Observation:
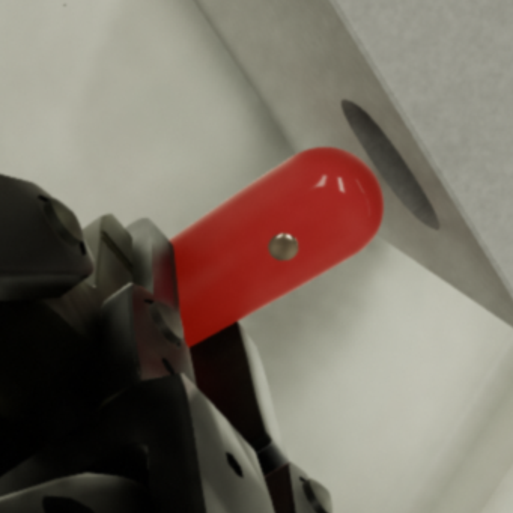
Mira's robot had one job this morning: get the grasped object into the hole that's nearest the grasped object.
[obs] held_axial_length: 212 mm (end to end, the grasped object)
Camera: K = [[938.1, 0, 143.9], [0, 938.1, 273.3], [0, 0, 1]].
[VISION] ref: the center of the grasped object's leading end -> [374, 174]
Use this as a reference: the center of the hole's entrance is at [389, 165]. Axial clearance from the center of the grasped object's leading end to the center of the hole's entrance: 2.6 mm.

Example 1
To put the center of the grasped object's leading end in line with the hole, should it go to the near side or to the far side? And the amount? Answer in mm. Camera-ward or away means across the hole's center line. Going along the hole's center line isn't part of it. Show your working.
Leading end at [374, 174], hole at [389, 165]
Gap along the axis ≈ 2.6 mm
Pushed straight in, it lands at [388, 164]
Its miss has a component of 0.6 px to the far side
Scale that way ≈ 1.41 px/mm
Offset = 0.6 / 1.41 = 0.4 mm
Answer: 0.4 mm to the near side

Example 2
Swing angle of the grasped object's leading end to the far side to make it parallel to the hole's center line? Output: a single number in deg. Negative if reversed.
16

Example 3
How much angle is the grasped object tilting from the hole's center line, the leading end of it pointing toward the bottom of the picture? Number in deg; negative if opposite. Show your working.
Leading end at [374, 174]
30 mm back along its center line: [212, 274]
If it were straight, that would be at [214, 292]
The difference has a component of 16.5 px toward the top of the picture
At about 6.34 px/mm, that's 16.5 / 6.34 = 2.6 mm
Its back end leans asin(2.6 / 30) = 5° that way, so its leading end points toward the bottom of the picture
Answer: 5
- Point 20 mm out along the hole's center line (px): [282, 244]
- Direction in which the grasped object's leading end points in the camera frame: [0.79, -0.50, -0.35]
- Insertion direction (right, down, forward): [0.80, -0.59, -0.07]
